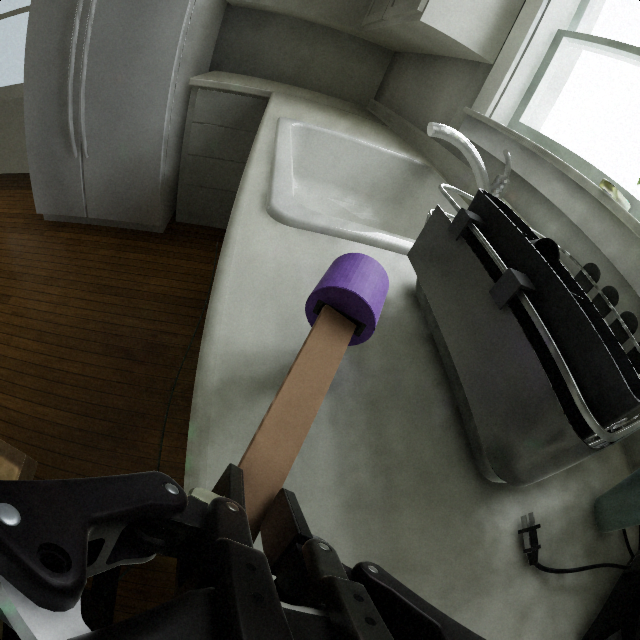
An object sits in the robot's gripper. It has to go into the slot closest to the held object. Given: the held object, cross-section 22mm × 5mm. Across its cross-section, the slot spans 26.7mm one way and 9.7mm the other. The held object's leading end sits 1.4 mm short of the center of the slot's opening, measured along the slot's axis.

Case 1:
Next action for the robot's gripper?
Tilt the object's tail end 12.6° toward the viewer, pivoting on its leading end. Roll it 14.4° anticlockwise, as seen from its tail end. Move the object 3 mm away from the viewer. Then push it straight in.

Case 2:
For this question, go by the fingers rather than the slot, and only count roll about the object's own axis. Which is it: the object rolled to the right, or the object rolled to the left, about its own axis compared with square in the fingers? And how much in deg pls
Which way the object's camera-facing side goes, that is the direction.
right, 0.5°

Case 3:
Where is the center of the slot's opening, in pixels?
(339, 318)

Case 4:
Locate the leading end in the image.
(339, 316)

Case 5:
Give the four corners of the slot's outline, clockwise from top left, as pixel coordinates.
(321, 302), (362, 323), (355, 334), (316, 313)

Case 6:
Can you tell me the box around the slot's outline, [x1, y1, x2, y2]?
[316, 302, 362, 334]

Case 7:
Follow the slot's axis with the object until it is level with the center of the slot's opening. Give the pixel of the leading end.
(340, 315)

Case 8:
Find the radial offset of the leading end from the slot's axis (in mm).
3 mm
